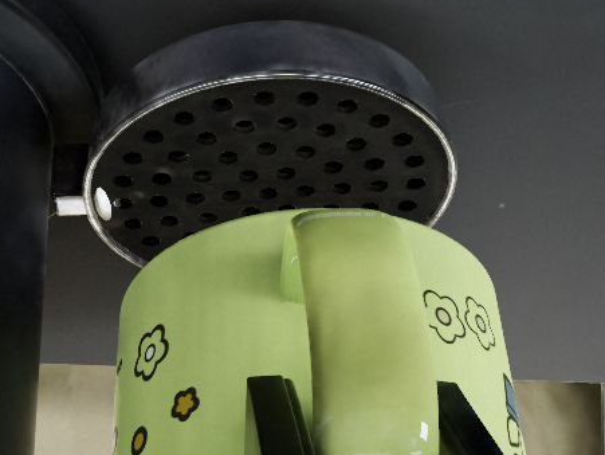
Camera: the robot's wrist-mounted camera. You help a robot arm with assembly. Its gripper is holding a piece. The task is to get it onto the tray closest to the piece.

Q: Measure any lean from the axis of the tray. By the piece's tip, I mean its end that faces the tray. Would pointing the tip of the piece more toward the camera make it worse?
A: No

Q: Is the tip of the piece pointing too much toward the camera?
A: No

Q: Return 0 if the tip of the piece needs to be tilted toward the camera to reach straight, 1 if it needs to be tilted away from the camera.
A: 0

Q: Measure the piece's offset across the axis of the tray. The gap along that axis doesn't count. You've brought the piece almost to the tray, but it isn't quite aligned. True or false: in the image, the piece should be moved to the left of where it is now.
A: True

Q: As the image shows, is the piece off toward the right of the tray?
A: Yes

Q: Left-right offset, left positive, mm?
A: -10 mm
